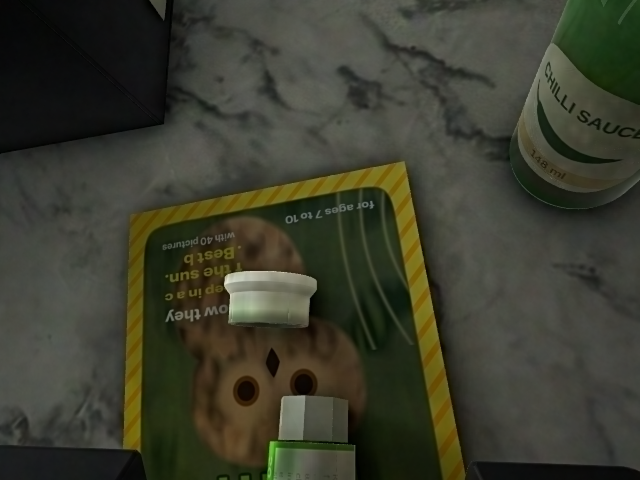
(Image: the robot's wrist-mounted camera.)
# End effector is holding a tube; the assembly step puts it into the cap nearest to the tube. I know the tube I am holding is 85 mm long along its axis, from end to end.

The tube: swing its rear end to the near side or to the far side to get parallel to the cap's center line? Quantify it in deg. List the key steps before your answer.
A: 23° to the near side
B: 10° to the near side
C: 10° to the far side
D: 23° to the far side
If it were straight, the tube would be seen about 95° from end-on
It's seen about 85° from end-on
Its rear end leans 95 - 85 = 10° to the near side, so its leading end points to the far side
So: C
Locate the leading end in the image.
[314, 399]
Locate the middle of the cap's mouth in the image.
[268, 325]
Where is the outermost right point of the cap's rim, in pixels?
[303, 326]
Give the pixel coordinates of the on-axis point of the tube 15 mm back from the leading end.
[312, 446]
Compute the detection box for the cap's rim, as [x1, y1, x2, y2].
[233, 322, 303, 327]
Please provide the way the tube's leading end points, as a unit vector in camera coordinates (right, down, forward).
[0.04, -0.90, 0.44]
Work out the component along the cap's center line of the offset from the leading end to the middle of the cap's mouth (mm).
24.8
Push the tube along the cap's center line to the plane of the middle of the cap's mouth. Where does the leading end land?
[316, 326]
